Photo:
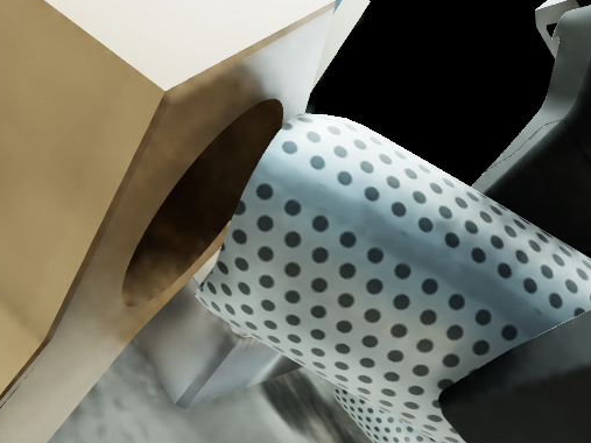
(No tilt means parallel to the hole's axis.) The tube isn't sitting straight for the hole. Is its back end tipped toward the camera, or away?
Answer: Away
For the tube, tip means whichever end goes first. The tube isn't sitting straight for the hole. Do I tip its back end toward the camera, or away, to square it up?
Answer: Toward
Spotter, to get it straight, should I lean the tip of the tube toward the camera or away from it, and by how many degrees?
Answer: Away from the camera, 7°
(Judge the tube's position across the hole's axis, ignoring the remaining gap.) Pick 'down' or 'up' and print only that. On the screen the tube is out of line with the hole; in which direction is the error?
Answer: up
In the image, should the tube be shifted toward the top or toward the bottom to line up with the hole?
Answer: Toward the bottom
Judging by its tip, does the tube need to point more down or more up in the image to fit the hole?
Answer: up
